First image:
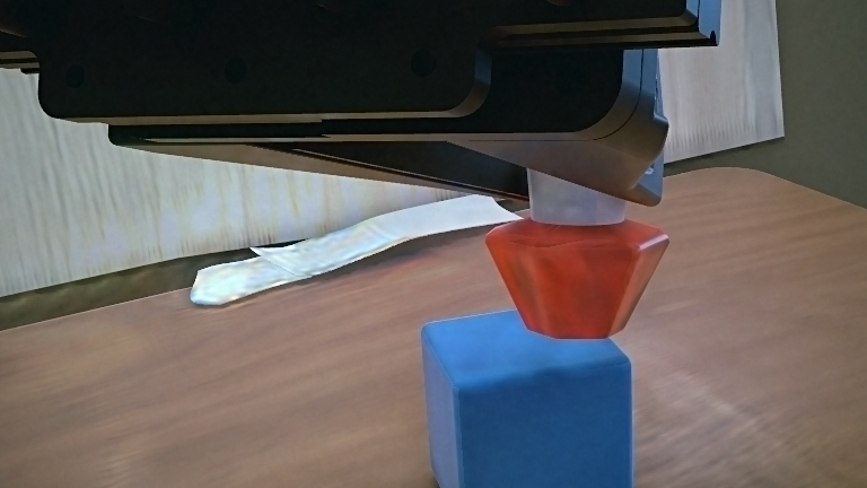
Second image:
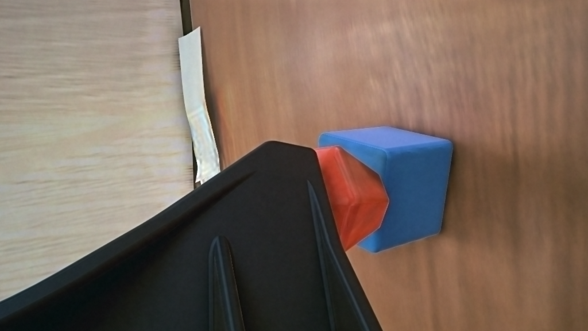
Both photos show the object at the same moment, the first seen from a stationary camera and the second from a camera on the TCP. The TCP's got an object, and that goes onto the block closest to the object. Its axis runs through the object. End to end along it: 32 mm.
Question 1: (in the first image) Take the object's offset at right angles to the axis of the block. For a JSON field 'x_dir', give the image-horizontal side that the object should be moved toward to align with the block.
left
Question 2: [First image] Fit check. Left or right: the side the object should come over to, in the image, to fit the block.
Left
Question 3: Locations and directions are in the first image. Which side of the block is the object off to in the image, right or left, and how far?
Right, 8.9 mm
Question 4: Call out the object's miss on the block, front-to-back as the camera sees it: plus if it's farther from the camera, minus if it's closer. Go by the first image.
-16.3 mm
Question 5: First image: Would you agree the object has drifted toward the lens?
Yes
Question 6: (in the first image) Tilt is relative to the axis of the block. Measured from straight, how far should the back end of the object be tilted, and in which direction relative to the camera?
12°, toward the camera
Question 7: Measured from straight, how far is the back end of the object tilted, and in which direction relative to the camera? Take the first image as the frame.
12°, away from the camera
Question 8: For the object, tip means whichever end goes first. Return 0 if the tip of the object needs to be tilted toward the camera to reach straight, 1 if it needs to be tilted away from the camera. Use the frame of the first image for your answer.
1
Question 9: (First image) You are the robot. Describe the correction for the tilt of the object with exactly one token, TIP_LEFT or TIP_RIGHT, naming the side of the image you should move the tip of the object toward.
TIP_RIGHT
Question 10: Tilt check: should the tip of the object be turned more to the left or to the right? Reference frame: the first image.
right
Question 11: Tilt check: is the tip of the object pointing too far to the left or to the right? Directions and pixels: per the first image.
left
